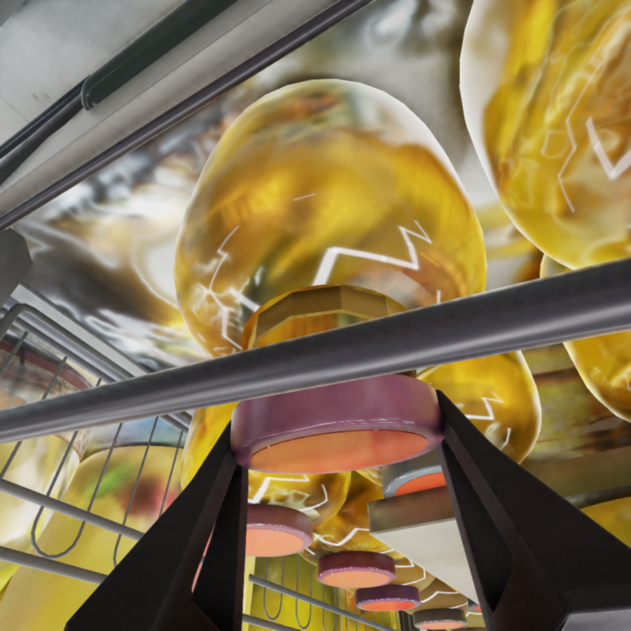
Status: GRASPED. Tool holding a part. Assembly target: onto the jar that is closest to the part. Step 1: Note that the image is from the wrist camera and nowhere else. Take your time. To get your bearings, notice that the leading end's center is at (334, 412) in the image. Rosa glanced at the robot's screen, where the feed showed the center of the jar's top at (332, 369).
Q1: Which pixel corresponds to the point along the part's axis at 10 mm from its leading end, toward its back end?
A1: (337, 440)
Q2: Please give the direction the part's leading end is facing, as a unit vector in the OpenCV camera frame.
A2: [-0.09, -0.86, 0.51]
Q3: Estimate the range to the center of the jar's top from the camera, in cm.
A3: 15.3 cm
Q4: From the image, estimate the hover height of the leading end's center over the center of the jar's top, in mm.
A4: 12.2
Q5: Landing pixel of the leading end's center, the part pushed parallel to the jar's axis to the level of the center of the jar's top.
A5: (333, 383)
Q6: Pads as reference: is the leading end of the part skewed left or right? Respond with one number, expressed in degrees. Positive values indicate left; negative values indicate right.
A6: 0
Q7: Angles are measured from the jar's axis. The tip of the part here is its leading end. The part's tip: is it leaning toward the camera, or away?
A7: toward
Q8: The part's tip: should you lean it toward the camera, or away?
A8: away
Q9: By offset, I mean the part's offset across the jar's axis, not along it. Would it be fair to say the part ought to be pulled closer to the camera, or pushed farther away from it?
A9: pulled
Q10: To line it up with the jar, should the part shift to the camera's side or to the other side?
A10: the camera's side
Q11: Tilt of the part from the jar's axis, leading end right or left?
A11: left
